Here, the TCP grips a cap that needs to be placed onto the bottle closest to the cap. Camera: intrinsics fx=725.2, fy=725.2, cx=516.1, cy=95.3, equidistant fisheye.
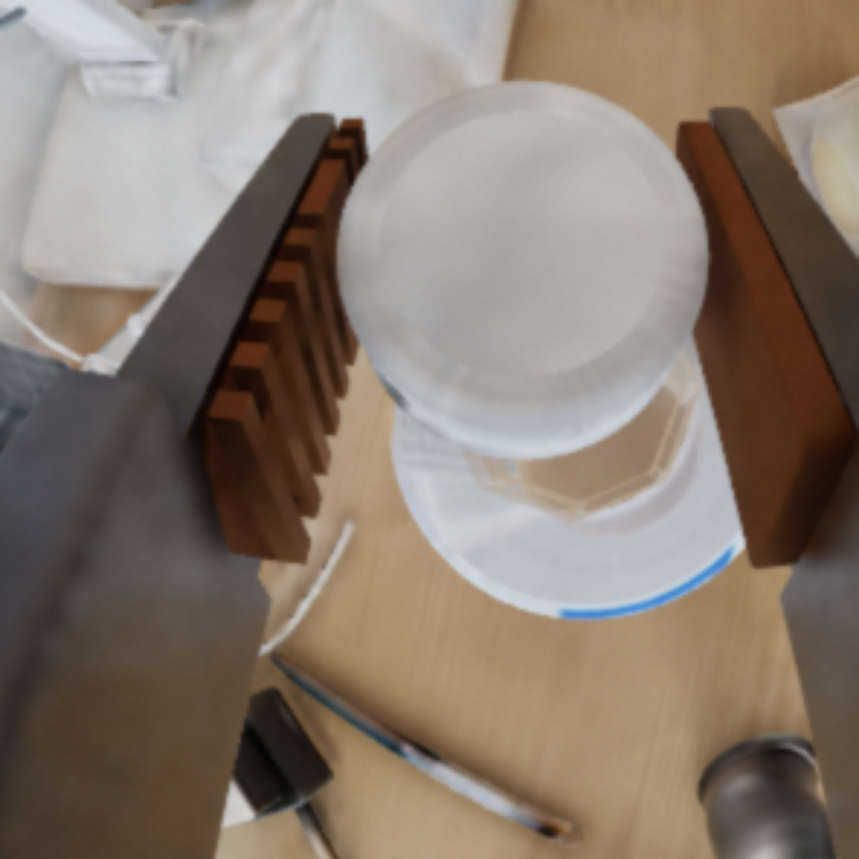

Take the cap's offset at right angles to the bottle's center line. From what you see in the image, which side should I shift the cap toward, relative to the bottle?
The right
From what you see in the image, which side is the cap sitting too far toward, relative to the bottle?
The left
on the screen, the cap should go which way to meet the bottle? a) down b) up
a
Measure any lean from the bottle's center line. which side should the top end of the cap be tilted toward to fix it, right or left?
left
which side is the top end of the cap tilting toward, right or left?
right
